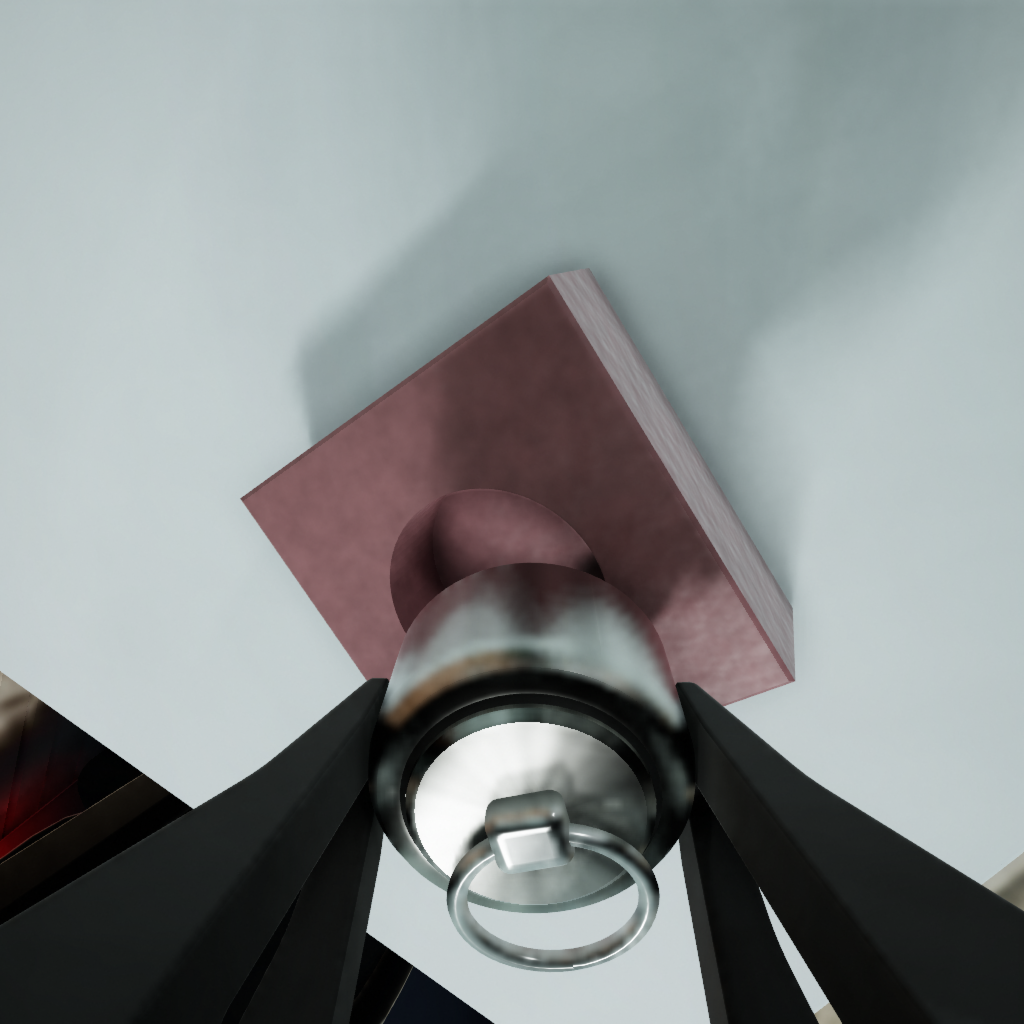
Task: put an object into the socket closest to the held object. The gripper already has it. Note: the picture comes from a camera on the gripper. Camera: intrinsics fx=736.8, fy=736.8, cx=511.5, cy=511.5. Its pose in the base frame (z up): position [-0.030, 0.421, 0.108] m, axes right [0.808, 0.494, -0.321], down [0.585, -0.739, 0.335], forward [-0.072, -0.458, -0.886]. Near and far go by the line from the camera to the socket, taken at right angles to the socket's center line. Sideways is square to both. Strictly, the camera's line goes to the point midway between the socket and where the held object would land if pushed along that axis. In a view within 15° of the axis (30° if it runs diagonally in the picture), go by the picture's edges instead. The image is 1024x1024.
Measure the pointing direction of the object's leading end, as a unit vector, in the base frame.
[-0.25, -0.14, -0.96]
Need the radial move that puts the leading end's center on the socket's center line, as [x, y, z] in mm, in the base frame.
[-13.4, -5.0, 0.0]
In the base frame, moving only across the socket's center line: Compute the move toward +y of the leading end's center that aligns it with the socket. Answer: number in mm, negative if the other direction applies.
-5.0
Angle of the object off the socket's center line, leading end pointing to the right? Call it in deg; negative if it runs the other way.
-15
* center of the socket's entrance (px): [494, 599]
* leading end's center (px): [531, 683]
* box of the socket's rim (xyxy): [390, 488, 609, 700]
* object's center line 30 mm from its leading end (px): [530, 820]
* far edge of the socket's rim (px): [446, 677]
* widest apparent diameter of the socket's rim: 234 px
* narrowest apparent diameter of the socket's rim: 195 px
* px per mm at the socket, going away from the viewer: 4.3
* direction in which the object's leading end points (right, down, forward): [0.03, -0.36, 0.93]
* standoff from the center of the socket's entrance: 20.8 mm
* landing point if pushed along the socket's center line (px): [564, 623]
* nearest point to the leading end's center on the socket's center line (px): [452, 654]
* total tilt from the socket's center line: 17°
